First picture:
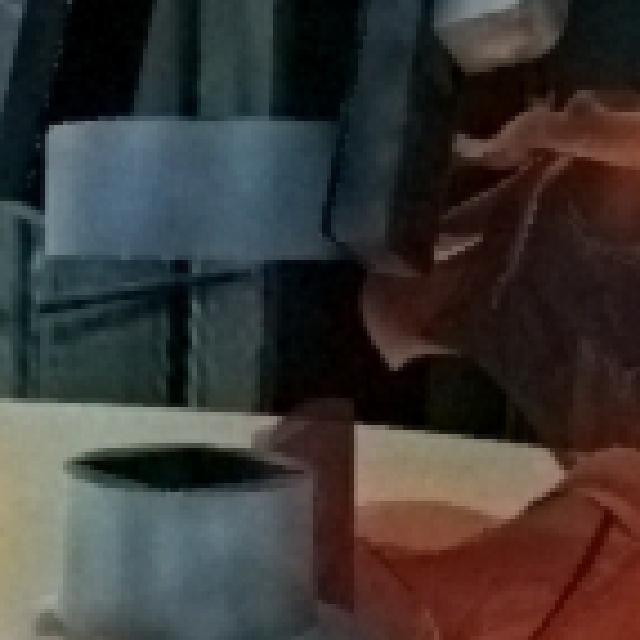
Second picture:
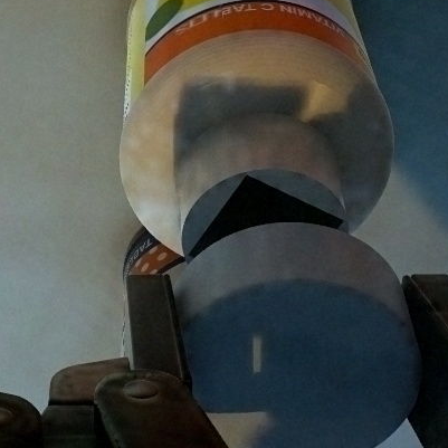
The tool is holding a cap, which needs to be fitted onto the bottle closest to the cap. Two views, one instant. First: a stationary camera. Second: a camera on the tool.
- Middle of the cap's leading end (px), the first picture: (206, 258)
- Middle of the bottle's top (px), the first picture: (187, 467)
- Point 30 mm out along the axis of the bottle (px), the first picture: (191, 224)
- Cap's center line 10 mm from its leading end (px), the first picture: (207, 176)
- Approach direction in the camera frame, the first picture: [-0.01, 0.99, 0.11]
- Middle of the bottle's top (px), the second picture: (264, 238)
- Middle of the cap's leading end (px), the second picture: (284, 322)
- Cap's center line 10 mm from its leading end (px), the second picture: (288, 360)
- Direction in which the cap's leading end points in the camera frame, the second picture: [0.10, -0.58, 0.81]
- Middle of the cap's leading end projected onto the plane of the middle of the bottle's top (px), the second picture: (271, 230)
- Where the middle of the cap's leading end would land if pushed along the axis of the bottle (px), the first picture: (202, 465)
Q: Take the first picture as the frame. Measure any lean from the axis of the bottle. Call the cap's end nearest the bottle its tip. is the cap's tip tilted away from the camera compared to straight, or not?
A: no
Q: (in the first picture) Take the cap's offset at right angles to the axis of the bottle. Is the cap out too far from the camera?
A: Yes
